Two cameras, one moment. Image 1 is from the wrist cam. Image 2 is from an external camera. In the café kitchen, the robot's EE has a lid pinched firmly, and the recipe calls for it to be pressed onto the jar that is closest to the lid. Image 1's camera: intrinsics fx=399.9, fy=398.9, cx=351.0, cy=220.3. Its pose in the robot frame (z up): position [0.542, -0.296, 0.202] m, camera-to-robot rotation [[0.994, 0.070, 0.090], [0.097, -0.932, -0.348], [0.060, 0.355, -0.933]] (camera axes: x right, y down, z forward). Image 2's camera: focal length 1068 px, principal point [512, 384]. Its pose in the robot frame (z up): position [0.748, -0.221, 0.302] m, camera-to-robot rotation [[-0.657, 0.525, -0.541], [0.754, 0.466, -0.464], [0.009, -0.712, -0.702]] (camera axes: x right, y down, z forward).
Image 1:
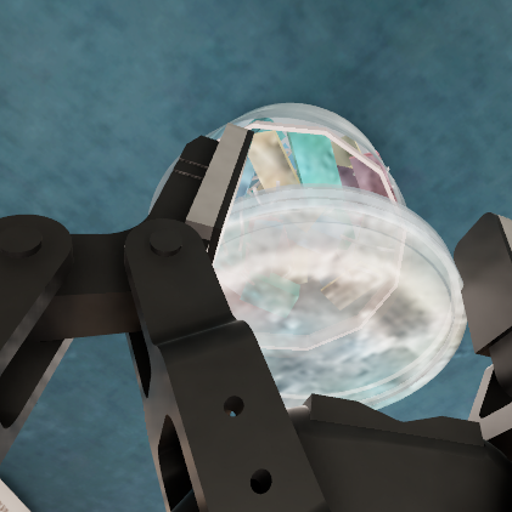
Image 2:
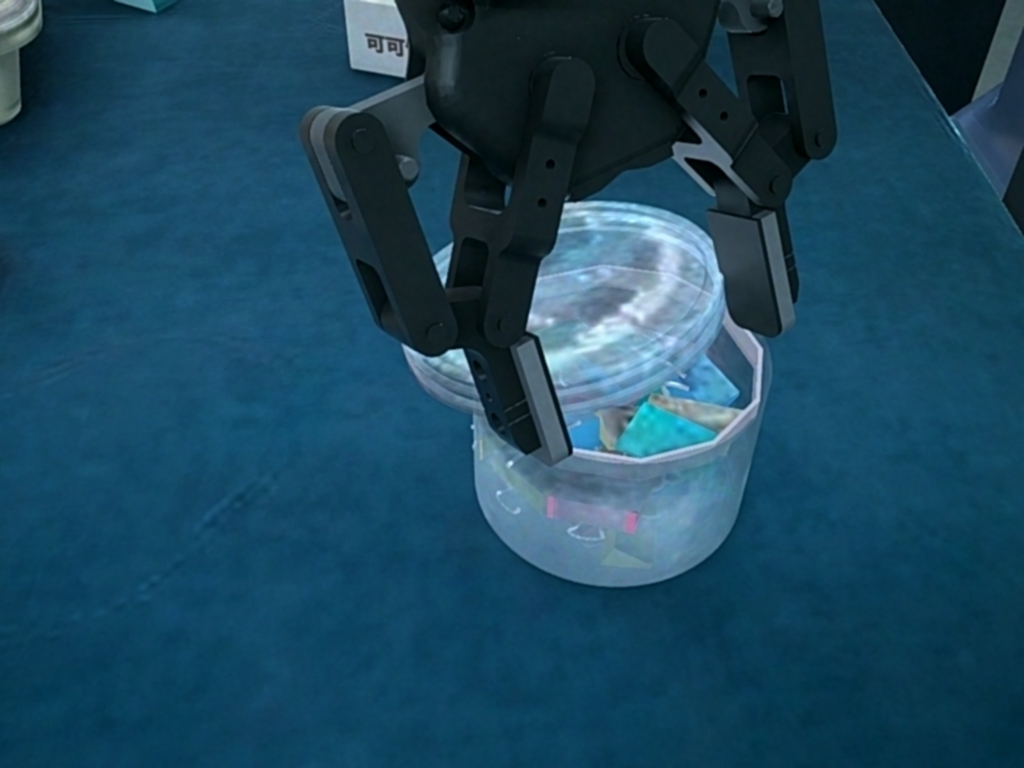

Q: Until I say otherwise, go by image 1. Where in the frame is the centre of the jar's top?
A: [283, 250]
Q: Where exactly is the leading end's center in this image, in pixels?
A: [314, 309]
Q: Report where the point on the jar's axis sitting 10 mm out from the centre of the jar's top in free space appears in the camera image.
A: [280, 262]
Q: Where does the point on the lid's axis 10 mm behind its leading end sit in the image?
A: [314, 332]
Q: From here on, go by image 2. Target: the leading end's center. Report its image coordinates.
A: [562, 316]
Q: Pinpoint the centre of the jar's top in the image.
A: [620, 353]
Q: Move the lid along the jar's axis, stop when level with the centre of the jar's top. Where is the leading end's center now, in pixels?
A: [560, 354]
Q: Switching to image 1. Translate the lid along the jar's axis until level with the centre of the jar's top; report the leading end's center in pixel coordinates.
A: [315, 286]
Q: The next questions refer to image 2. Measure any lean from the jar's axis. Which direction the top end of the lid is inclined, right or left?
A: It is inclined to the left.
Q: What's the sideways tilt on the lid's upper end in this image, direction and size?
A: Left, 12°
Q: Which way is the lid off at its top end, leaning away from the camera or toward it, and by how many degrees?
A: Away from the camera, 6°
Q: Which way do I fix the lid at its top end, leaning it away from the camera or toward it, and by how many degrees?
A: Toward the camera, 6°
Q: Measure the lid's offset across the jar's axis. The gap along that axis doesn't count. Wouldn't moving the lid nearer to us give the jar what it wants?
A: No
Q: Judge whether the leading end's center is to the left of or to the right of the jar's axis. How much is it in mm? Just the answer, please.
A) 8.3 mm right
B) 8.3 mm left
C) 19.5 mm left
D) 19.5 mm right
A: C
